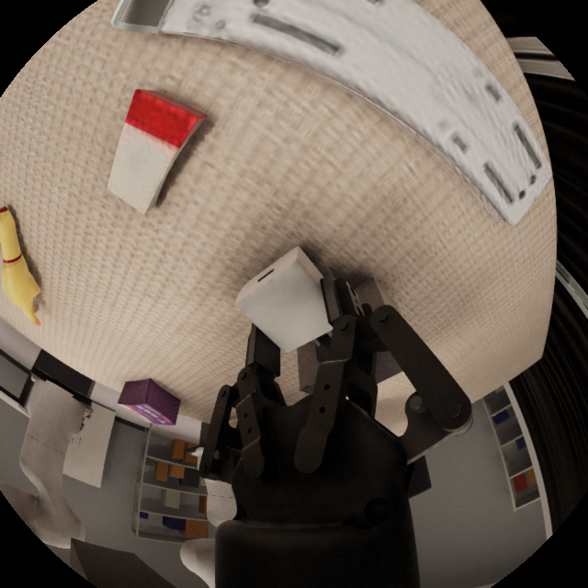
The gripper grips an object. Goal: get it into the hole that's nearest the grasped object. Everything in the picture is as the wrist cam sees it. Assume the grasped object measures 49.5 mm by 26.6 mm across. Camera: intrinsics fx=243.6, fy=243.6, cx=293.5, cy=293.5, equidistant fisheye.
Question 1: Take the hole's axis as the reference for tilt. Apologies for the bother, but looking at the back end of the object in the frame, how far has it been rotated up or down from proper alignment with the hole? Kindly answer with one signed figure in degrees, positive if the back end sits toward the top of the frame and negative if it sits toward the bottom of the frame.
+11.7°

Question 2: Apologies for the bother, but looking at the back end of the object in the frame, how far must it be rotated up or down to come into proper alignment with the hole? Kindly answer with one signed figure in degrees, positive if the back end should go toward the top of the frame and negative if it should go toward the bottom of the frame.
-11.7°

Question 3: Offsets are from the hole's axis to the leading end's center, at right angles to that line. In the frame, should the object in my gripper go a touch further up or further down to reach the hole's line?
up

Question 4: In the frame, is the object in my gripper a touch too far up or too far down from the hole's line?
down

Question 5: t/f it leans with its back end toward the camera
false

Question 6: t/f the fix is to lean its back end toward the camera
true

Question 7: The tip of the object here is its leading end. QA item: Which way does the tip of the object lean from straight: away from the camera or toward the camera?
The tip leans 8.4° toward the camera.

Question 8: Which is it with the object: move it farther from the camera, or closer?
Move it closer to the camera, 6.1 mm.

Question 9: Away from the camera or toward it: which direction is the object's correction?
Toward the camera.

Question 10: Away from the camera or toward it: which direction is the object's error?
Away from the camera.
